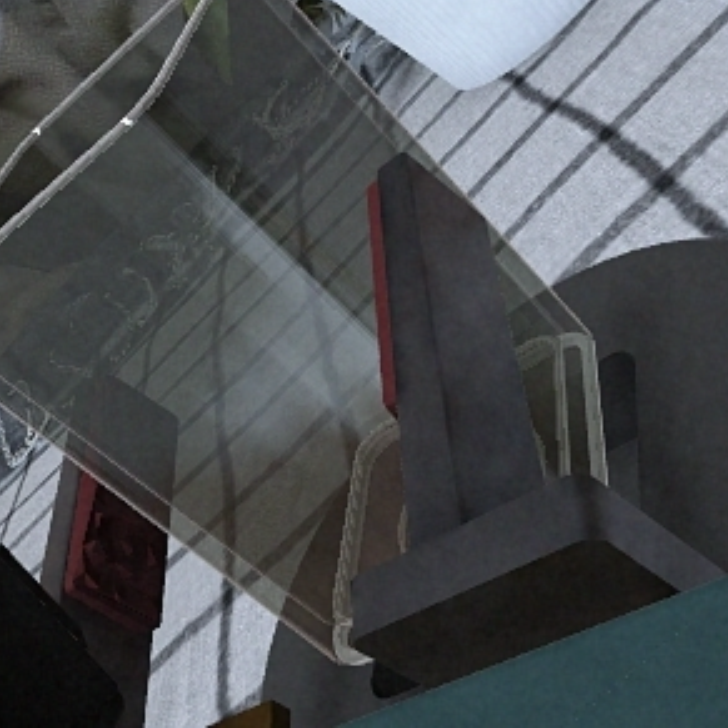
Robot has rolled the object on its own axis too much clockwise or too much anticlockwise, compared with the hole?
anticlockwise
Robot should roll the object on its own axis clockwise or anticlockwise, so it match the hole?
clockwise
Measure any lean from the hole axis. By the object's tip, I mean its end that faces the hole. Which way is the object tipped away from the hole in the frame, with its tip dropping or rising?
dropping
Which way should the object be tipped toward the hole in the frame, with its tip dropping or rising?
rising
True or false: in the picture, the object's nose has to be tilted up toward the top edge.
True
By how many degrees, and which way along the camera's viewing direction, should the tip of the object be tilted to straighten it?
4.4° toward the camera
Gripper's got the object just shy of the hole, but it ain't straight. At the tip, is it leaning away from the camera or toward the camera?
Away
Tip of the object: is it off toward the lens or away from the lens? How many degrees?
Away from the lens, 4.4°
